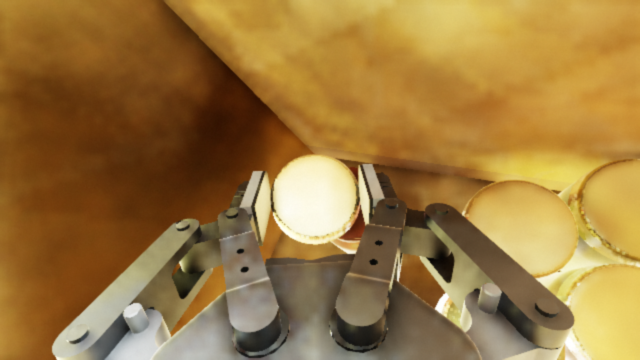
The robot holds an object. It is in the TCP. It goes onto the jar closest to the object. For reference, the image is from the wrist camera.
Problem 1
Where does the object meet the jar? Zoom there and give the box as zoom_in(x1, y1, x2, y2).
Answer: zoom_in(180, 90, 390, 300)
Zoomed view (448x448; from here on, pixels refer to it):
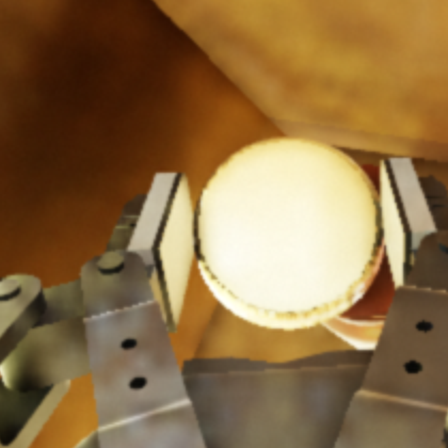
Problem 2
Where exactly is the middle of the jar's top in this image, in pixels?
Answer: [360, 237]
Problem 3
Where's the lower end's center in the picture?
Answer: [289, 234]
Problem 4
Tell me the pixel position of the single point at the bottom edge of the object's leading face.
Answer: [288, 329]
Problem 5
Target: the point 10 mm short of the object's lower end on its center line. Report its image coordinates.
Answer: [287, 222]
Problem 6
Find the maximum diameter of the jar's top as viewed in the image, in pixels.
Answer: 157
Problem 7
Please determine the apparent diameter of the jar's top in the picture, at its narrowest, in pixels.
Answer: 146
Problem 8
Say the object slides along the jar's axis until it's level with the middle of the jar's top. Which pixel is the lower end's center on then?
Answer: [297, 242]
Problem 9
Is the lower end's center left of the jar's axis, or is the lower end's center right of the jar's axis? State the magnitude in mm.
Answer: 18 mm left
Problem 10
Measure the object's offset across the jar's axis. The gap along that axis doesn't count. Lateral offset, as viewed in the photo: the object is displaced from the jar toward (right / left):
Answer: Left
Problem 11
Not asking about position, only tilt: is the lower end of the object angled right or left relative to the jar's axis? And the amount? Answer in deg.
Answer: 14 degrees left
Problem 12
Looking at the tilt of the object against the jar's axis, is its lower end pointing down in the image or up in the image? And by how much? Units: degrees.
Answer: 0 degrees
